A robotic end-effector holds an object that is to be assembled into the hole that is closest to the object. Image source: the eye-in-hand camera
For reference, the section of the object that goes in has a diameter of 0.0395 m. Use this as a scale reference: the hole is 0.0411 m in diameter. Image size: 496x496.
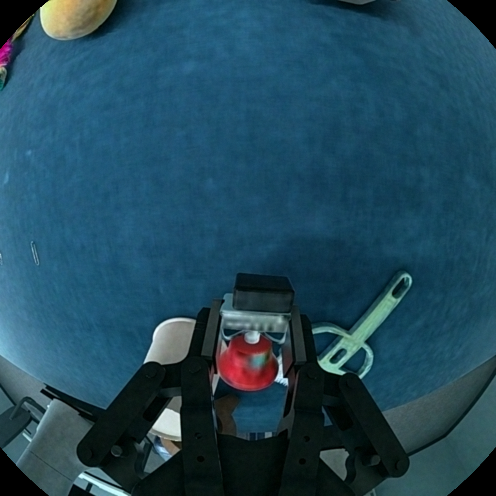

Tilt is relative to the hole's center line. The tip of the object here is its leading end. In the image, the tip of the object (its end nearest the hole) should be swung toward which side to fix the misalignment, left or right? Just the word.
left

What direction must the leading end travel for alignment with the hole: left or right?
Left

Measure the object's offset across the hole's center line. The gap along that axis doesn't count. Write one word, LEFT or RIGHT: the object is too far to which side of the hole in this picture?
RIGHT

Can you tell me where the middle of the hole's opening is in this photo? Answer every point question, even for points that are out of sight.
(201, 424)

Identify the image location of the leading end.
(247, 369)

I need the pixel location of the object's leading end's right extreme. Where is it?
(276, 377)

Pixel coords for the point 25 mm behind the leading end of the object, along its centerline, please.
(251, 341)

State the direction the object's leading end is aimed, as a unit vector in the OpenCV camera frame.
[-0.09, 0.97, 0.23]

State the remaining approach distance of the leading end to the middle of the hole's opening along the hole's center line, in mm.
94.0 mm

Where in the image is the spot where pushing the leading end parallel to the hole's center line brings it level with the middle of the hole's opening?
(209, 427)

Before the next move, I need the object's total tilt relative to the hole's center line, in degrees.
17
